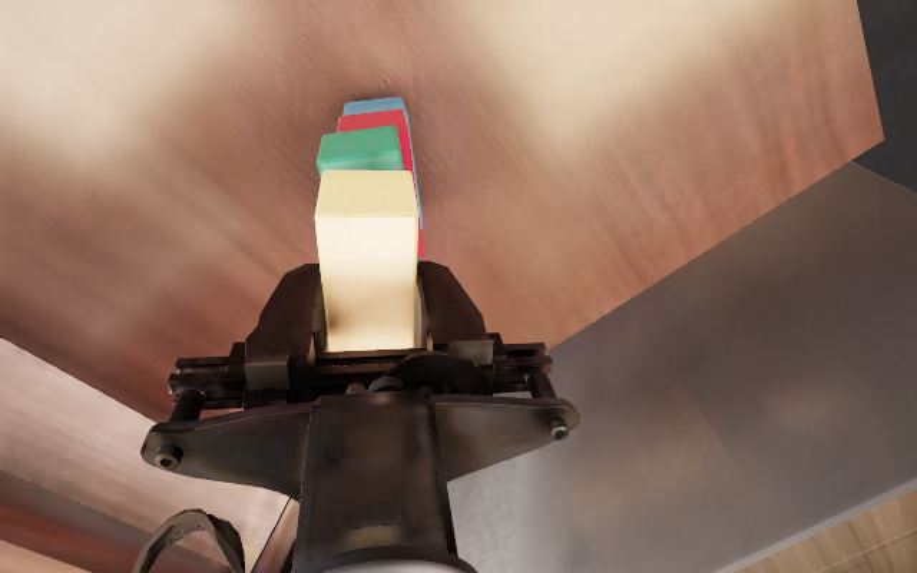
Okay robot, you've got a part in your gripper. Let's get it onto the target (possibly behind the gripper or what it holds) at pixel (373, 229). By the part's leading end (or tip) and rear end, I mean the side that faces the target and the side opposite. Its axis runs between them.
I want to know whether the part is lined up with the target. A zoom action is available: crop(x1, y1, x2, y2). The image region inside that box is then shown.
crop(230, 50, 530, 350)
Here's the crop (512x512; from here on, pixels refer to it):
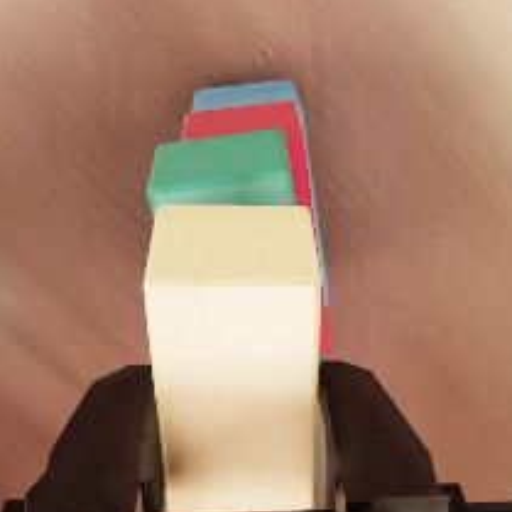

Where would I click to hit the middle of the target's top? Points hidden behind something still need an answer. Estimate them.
(244,307)

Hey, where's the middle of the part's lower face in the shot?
(237,339)

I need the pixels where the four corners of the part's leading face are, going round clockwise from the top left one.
(156,203), (309,204), (302,448), (177,453)

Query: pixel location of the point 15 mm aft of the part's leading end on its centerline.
(239,382)

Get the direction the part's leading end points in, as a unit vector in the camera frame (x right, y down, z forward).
[-0.15, -0.61, 0.78]

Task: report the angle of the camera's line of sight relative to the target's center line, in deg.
28

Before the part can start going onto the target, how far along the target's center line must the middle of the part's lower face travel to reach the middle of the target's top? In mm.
15.3 mm

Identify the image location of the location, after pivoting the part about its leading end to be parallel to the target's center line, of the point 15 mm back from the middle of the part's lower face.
(238,378)

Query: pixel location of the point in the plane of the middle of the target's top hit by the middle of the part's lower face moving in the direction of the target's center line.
(236,304)

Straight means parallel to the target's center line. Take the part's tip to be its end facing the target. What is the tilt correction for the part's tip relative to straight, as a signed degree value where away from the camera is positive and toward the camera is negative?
+4°

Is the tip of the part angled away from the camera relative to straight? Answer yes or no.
no

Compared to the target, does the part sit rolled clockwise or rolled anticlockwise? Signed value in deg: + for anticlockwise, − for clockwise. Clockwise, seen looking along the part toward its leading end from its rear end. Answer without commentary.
-9

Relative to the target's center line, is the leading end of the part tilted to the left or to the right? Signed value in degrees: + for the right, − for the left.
0

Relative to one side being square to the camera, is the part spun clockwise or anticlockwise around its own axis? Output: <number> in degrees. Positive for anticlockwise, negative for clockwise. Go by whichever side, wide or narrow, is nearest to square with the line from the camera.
0
